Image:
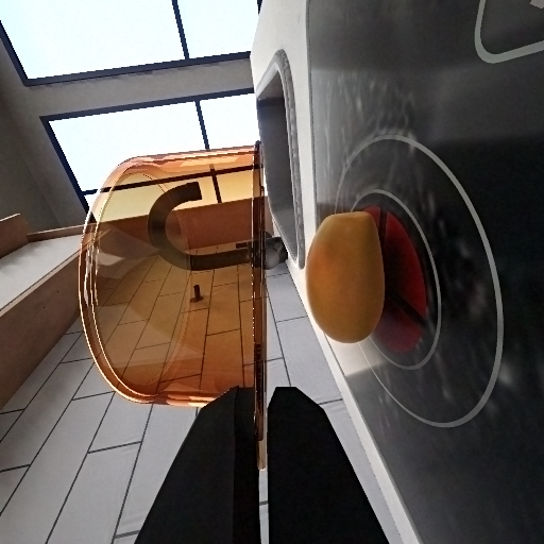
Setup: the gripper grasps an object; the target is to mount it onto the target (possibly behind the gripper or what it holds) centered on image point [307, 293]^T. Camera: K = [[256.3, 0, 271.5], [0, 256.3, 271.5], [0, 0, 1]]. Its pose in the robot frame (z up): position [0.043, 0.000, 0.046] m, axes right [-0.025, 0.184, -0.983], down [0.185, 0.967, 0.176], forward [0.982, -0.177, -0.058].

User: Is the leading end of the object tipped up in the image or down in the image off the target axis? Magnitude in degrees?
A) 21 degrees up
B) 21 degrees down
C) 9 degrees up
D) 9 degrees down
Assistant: D

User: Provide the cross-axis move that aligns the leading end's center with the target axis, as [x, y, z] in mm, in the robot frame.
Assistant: [-0.2, 8.7, 0.0]

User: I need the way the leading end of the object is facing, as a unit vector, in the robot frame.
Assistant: [-0.01, 0.16, -0.99]

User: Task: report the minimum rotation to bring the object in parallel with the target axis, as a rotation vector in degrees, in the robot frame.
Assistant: [-9, -1, 0]

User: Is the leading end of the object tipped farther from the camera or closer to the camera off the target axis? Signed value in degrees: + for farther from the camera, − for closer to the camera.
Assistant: -2

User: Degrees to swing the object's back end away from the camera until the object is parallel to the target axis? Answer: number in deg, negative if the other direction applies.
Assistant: -2

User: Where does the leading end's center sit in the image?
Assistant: (265, 276)

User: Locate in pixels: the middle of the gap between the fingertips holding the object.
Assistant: (263, 422)

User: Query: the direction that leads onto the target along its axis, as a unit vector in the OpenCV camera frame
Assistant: [0.98, -0.18, 0.06]

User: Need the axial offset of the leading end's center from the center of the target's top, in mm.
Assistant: 13.5

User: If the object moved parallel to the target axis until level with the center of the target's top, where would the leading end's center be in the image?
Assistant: (302, 269)

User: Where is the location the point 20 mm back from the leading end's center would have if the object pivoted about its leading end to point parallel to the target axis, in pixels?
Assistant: (208, 286)
